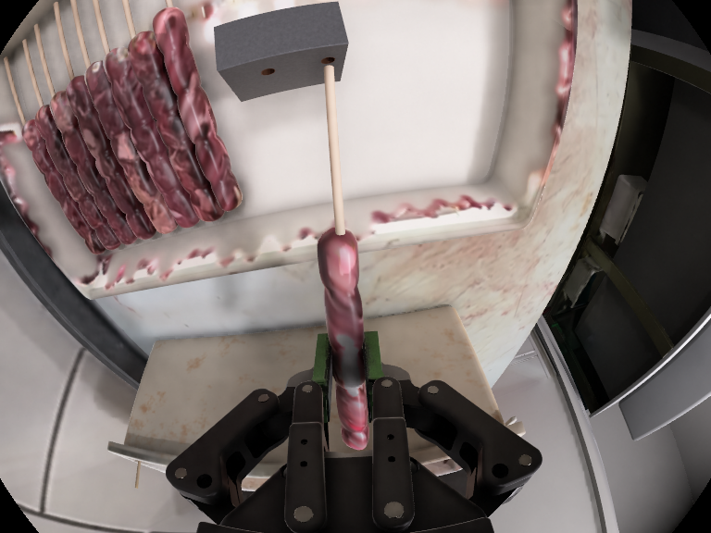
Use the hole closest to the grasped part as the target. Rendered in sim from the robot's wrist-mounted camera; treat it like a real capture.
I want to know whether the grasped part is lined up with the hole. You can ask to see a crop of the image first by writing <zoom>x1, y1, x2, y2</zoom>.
<zoom>290, 40, 390, 140</zoom>
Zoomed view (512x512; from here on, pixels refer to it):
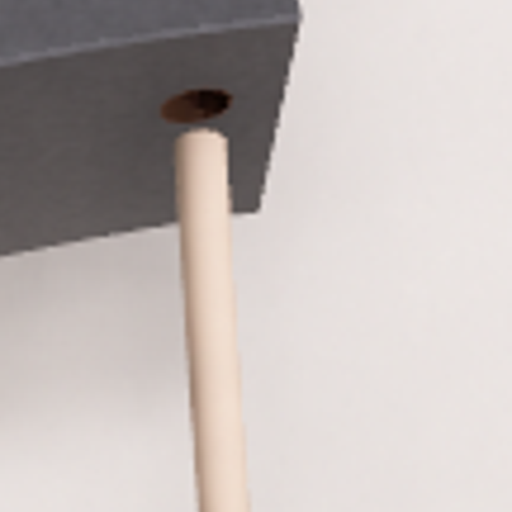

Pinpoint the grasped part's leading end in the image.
(199, 137)

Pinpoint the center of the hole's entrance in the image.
(196, 106)

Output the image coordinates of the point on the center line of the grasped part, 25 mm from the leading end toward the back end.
(217, 421)

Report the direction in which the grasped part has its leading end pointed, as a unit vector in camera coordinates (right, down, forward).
[-0.06, -0.94, -0.33]

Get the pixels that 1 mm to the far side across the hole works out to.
5.3

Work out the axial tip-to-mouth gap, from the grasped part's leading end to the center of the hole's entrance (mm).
3.1 mm

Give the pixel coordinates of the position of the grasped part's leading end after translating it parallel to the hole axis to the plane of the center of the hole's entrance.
(192, 106)

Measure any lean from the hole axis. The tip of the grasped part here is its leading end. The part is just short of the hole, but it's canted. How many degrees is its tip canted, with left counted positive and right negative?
-7.3°

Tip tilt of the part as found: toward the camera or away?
As found, the tip is tilted 5.4° toward the camera.

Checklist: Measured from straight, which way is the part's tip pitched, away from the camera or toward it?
The tip is pitched 5.4° toward the camera.
